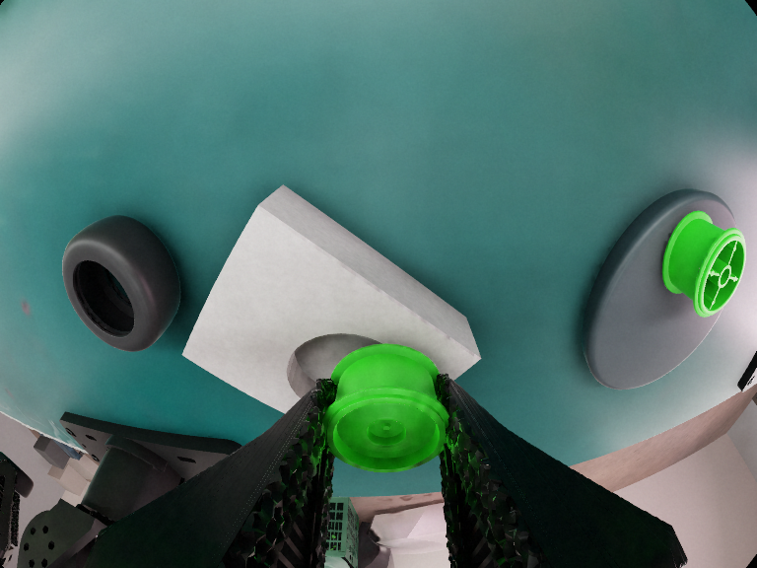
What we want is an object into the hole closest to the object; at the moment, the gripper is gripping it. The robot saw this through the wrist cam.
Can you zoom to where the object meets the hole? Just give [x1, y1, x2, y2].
[210, 220, 510, 520]
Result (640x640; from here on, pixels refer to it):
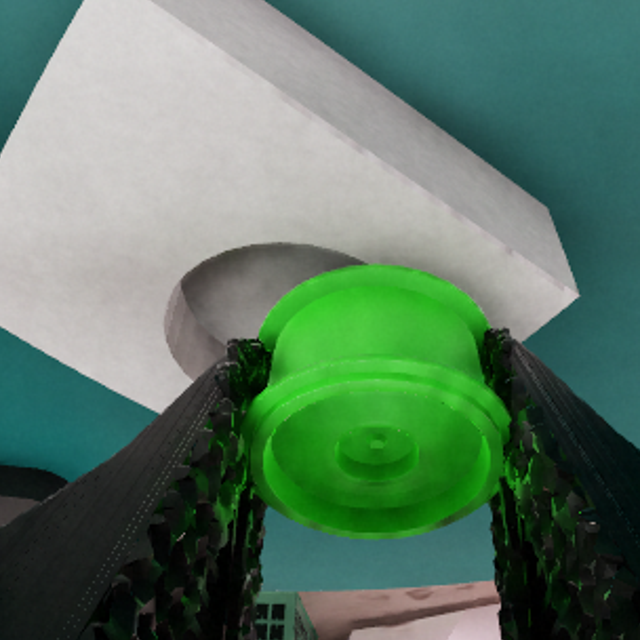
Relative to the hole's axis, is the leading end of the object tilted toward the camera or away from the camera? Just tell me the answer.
away
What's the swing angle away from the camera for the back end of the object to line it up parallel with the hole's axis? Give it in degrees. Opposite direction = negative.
7.0
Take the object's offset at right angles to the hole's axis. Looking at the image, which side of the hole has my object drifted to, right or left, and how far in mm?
Right, 12.4 mm
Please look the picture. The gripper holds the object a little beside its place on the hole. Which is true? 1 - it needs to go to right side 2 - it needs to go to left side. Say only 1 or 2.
2
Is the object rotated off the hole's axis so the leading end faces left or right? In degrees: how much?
right, 1.0 degrees
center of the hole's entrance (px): (291, 343)
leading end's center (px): (375, 356)
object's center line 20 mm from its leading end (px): (376, 460)
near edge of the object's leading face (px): (384, 258)
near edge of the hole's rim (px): (289, 242)
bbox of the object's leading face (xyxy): [258, 259, 492, 434]
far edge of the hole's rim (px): (293, 420)
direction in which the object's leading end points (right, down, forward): [0.01, -0.38, 0.92]
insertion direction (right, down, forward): [0.00, -0.50, 0.87]
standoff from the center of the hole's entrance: 2.4 mm
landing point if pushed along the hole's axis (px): (375, 344)
